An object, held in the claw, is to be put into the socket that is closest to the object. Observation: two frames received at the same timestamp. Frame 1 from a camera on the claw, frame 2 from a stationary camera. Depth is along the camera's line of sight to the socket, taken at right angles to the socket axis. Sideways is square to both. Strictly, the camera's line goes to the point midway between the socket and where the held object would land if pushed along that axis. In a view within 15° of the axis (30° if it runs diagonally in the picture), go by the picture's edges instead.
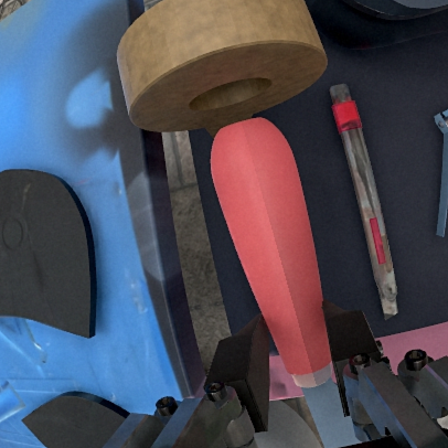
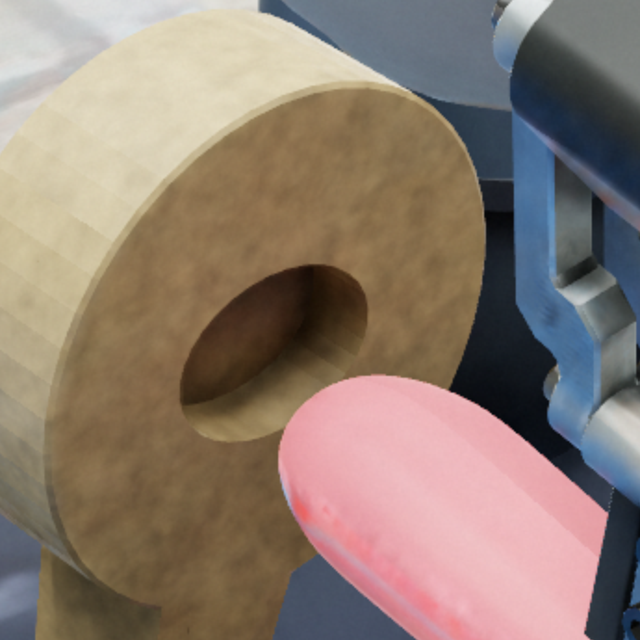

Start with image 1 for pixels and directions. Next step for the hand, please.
Swing the object's back end 5 deg toward the camera, pivoting on its leading end. Shift the object 0.0047 m toward the camera. Then guide it straight in.
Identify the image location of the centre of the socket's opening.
(230, 94)
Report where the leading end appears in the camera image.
(240, 123)
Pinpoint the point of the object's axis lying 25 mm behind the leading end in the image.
(259, 186)
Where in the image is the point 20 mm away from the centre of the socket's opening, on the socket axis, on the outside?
(245, 144)
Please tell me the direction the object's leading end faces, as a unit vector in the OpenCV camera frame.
[-0.29, -0.94, -0.18]
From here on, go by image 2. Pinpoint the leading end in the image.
(328, 420)
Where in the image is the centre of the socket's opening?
(275, 353)
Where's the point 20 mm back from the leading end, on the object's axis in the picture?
(434, 503)
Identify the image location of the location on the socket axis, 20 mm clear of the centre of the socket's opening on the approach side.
(381, 422)
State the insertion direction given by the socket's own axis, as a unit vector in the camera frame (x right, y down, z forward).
[-0.64, -0.44, 0.63]
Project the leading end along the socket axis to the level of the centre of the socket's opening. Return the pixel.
(274, 384)
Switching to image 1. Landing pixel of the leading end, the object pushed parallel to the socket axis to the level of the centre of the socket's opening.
(232, 98)
